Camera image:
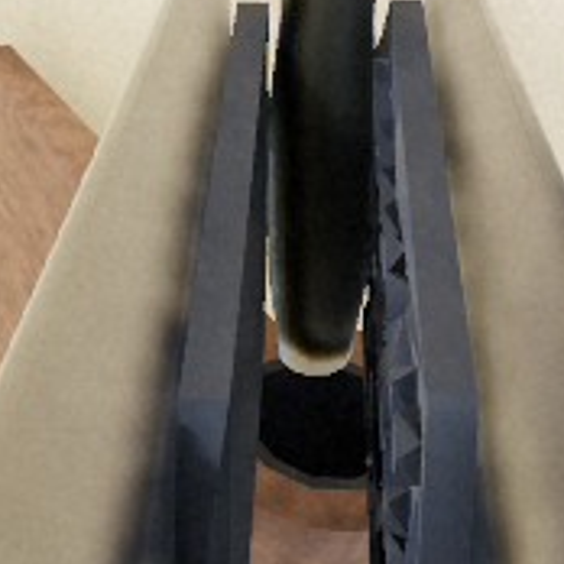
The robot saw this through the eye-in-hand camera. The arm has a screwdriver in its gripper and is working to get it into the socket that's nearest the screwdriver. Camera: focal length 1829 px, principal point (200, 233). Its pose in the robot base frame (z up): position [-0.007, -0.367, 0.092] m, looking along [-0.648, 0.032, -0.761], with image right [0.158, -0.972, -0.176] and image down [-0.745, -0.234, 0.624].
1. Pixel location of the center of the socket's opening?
(324, 419)

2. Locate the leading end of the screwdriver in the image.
(314, 351)

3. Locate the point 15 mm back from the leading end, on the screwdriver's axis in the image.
(320, 174)

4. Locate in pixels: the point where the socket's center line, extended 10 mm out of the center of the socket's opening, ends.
(354, 318)

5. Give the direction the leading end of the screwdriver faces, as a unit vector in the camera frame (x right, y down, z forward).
[0.01, 0.79, 0.61]

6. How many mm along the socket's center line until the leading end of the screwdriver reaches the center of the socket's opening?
6.1 mm

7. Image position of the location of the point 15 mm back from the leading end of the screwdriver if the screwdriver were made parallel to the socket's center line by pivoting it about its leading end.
(361, 186)

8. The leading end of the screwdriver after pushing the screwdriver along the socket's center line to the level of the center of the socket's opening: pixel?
(297, 412)

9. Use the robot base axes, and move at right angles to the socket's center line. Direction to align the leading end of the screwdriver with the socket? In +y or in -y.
-y

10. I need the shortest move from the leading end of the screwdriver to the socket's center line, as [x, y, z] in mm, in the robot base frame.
[0.0, -2.0, 0.1]

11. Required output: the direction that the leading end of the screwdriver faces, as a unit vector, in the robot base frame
[-0.98, -0.18, 0.03]

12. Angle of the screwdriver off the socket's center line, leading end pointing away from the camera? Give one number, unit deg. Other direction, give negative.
-1

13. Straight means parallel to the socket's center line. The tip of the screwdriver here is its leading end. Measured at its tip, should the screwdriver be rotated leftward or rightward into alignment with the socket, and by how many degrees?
Leftward, 10°

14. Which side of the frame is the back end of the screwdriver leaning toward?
Left
